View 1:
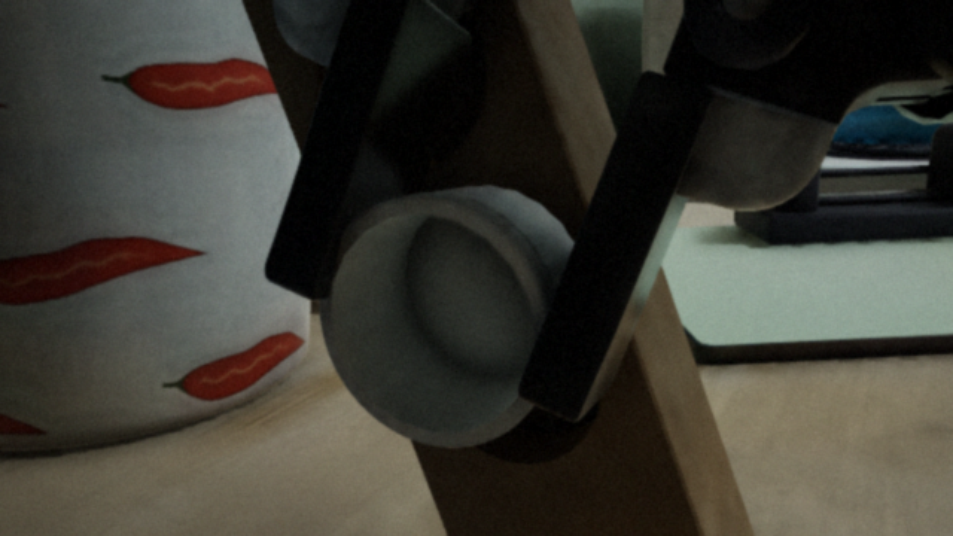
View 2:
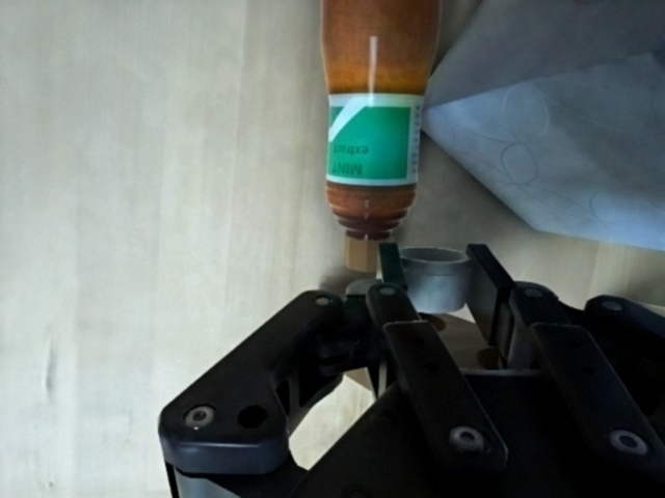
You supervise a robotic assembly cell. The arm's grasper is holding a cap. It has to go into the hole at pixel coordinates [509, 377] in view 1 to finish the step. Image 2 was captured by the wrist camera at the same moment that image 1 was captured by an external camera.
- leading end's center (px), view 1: (493, 285)
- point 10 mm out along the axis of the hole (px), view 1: (484, 401)
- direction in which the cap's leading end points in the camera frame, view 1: [0.40, -0.22, 0.89]
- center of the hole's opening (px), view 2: (411, 321)
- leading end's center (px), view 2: (427, 303)
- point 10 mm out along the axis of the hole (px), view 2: (413, 299)
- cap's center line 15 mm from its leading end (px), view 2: (430, 265)
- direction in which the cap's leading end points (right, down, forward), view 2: [-0.02, 0.98, 0.19]
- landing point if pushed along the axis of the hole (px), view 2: (425, 338)
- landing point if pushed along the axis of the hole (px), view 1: (531, 260)

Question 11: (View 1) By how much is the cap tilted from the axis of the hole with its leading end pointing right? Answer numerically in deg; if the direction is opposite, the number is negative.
-1

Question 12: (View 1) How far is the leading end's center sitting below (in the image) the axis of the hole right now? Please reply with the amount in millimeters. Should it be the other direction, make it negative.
-19.8

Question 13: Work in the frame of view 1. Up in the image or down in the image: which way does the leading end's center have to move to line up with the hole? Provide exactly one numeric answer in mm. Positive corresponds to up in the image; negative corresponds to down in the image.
-19.8

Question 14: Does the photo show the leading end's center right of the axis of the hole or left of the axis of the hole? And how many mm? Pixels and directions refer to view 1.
right, 3.3 mm

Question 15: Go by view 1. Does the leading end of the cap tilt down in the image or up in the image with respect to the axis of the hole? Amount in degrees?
down, 1°

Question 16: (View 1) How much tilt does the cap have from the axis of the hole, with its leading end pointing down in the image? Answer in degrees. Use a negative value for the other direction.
1

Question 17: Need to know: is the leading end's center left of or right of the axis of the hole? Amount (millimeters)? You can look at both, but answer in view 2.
right, 6.0 mm

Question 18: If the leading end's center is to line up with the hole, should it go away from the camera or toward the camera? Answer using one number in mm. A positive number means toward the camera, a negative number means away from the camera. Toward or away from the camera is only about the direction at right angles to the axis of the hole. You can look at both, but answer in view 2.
-19.2

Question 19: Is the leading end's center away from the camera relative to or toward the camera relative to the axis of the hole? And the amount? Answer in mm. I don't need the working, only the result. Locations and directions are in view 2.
toward, 19.2 mm
